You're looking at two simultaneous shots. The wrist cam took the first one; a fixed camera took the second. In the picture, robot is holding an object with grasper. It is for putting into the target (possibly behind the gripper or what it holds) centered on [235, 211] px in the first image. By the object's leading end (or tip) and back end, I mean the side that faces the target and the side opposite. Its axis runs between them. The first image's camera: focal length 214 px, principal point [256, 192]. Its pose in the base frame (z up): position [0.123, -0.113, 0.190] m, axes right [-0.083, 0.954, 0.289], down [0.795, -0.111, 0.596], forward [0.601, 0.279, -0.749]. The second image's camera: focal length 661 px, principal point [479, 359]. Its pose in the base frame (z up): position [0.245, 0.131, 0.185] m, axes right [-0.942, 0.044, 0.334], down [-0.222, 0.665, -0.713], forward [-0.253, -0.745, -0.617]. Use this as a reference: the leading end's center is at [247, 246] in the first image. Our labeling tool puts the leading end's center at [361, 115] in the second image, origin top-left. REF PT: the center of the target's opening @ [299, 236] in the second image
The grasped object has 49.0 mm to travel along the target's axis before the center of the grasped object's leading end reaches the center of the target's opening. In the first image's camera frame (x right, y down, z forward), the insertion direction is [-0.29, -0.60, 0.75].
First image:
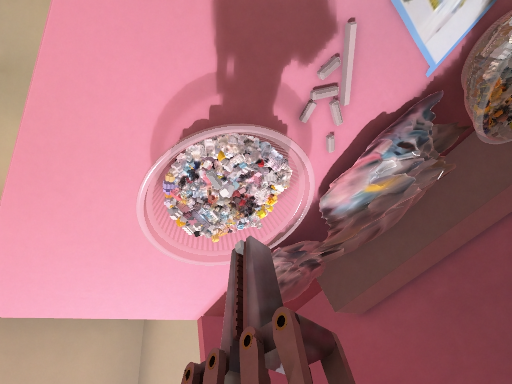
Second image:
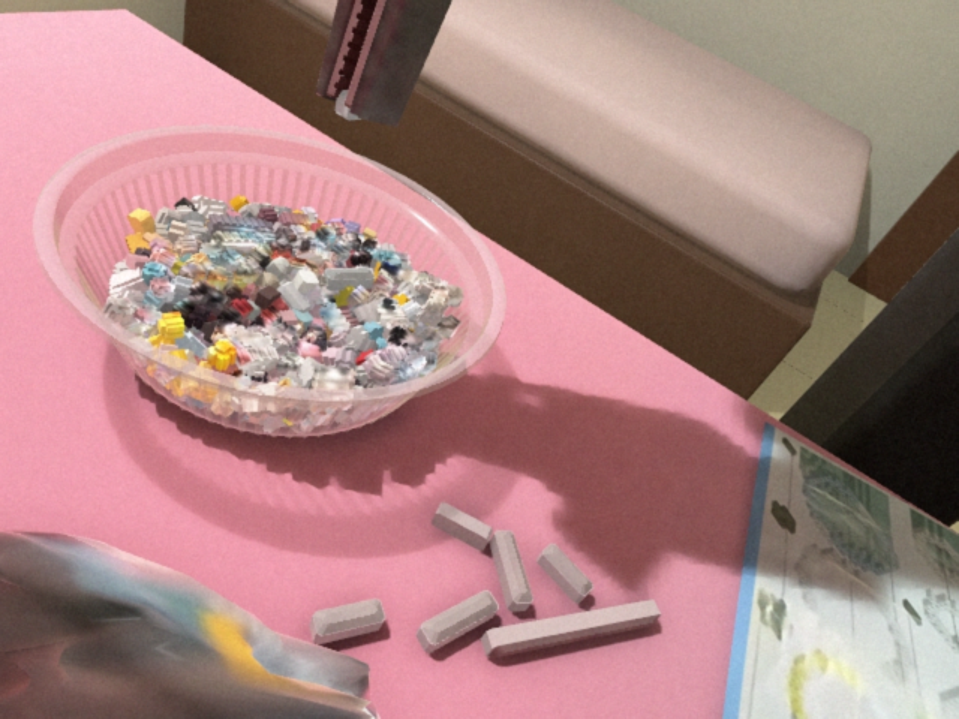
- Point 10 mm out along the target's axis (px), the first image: [238, 219]
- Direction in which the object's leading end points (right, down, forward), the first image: [-0.19, -0.63, 0.75]
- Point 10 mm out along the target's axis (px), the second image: [304, 212]
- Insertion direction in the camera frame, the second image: [-0.33, 0.71, 0.62]
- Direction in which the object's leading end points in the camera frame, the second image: [-0.30, 0.78, 0.55]
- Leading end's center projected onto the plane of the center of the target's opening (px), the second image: [331, 240]
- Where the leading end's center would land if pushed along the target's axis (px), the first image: [232, 202]
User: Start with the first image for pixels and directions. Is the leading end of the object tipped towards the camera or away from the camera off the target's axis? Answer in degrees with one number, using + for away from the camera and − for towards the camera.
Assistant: -1
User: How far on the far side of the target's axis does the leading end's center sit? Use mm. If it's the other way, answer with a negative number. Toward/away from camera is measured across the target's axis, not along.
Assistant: -11.6
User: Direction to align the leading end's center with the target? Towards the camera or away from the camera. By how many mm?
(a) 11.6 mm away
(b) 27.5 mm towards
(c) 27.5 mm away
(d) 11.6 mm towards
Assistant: a
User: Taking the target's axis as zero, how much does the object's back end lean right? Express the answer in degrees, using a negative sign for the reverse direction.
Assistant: -6
